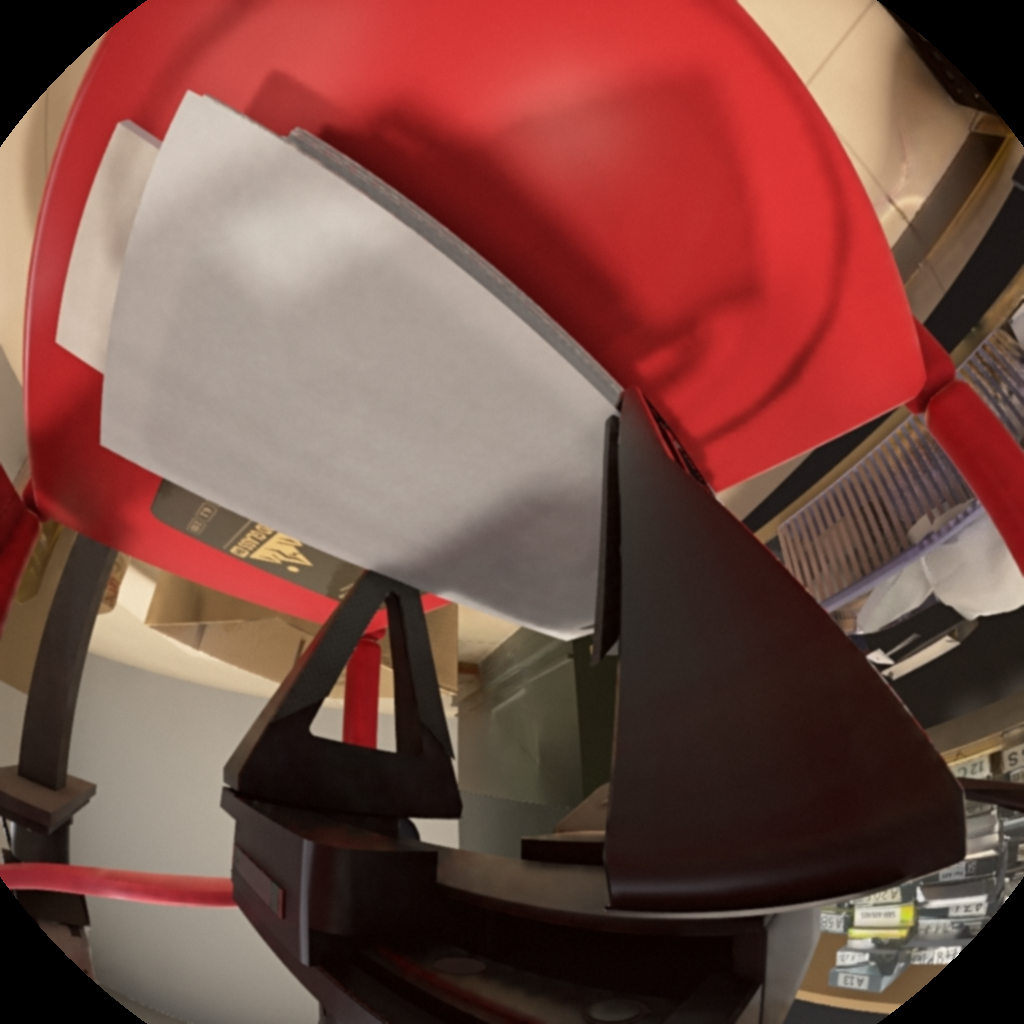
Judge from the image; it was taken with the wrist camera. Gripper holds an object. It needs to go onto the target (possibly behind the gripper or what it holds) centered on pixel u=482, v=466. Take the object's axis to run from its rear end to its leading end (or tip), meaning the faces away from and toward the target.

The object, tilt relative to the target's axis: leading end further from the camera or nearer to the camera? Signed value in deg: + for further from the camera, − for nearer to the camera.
0

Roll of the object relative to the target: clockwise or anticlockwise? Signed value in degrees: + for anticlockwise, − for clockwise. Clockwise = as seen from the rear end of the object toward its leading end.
-1

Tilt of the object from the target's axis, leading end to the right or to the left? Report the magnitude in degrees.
1° right

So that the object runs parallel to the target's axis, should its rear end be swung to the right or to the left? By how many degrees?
1° right

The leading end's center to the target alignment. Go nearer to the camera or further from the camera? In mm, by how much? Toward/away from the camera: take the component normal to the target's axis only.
8.6 mm further

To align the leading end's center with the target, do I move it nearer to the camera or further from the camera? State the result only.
Further

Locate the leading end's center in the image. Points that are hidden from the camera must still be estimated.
(484, 521)

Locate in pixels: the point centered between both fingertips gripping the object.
(496, 509)

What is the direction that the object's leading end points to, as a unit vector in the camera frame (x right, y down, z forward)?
[-0.02, -0.83, 0.56]

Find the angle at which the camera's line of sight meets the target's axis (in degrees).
50

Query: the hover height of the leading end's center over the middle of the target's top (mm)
23.9

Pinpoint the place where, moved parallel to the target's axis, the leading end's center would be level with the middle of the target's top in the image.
(485, 446)

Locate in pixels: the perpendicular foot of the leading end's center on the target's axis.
(481, 539)
